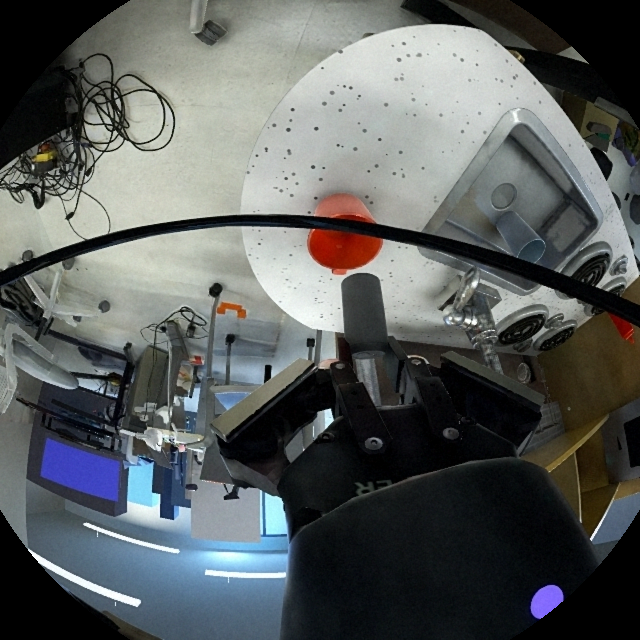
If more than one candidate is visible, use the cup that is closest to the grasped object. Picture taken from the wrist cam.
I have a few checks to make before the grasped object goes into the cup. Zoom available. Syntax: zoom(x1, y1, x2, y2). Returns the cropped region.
zoom(260, 130, 510, 380)
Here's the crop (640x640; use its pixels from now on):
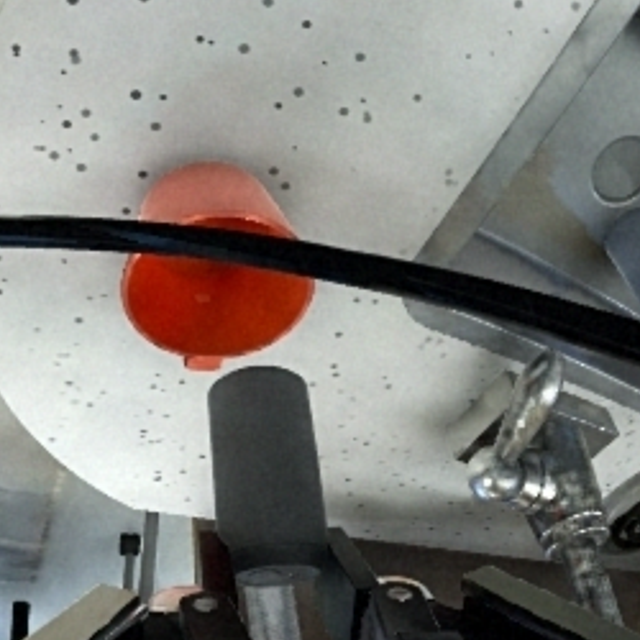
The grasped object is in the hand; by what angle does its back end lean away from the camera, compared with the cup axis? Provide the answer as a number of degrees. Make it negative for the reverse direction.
10.4
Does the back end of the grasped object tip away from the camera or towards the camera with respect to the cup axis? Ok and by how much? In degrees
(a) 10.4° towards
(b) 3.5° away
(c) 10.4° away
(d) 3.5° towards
c
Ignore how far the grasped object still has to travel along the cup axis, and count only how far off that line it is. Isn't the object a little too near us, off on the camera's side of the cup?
No
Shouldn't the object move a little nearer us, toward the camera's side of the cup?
Yes
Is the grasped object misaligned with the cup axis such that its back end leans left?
Yes
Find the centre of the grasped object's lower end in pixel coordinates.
(256, 388)
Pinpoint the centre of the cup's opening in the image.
(219, 293)
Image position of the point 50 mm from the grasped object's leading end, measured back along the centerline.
(274, 564)
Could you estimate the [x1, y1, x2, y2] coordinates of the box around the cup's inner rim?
[127, 217, 309, 356]
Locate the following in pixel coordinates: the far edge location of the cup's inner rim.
(231, 355)
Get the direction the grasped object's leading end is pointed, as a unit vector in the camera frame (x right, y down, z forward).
[-0.03, -0.92, 0.38]
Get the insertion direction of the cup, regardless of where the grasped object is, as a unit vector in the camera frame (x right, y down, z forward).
[-0.03, -0.84, 0.55]
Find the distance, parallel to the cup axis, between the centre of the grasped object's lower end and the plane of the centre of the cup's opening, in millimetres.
28.9 mm
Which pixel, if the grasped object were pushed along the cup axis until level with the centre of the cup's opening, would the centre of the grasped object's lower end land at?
(243, 318)
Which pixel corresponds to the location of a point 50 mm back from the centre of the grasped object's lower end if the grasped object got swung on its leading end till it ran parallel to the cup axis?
(282, 549)
